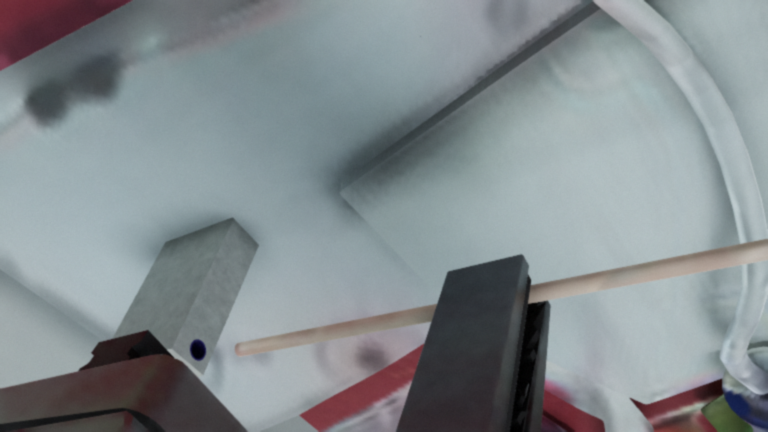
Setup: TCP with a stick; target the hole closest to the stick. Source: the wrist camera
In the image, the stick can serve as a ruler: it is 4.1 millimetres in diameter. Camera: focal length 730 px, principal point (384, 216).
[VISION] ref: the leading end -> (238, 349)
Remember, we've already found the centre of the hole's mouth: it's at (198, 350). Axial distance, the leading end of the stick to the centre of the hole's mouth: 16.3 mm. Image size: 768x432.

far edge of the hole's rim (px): (204, 348)
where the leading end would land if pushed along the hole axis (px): (199, 358)
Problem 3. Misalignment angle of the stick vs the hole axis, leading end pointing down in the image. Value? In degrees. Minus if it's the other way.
-0.8
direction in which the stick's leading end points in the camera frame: [-0.83, 0.23, 0.50]
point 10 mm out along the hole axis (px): (221, 344)
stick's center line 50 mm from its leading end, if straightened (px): (377, 320)
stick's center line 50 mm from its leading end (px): (377, 323)
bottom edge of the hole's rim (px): (199, 358)
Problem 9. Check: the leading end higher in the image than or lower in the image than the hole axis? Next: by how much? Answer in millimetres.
lower, 3 mm
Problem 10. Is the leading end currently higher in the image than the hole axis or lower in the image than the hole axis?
lower
